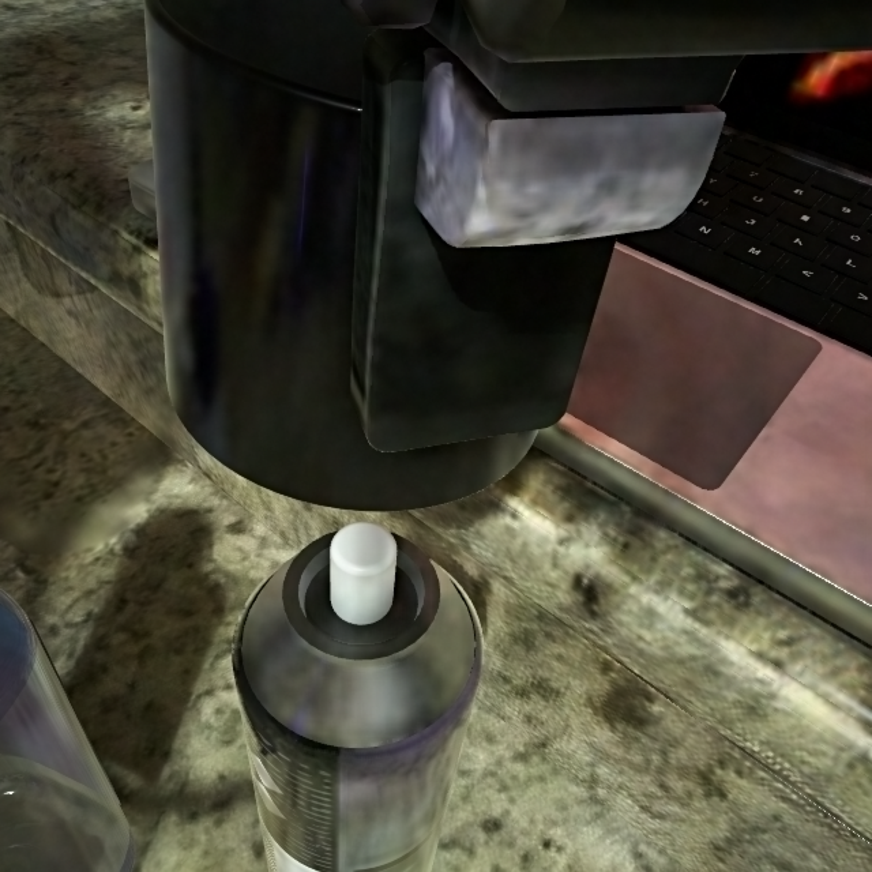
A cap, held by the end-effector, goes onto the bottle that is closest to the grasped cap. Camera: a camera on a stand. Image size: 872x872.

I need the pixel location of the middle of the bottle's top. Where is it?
(363, 544)
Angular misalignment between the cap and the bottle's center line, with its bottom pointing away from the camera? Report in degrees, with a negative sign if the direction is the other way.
-2.0
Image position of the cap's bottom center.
(361, 373)
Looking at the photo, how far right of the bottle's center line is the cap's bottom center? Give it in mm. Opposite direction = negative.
-1
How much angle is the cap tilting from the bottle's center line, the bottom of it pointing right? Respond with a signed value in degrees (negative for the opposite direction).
-4.9
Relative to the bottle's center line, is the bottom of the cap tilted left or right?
Left
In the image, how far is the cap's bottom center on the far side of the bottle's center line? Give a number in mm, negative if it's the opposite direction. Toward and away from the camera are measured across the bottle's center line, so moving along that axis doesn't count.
-2
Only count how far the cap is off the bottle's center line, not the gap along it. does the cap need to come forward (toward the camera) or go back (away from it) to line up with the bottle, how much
back, 2 mm
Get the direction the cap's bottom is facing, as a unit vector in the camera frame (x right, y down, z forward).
[-0.17, 0.73, 0.67]
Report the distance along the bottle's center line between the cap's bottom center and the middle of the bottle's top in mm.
42 mm
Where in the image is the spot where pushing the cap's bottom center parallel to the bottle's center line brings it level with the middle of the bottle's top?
(355, 555)
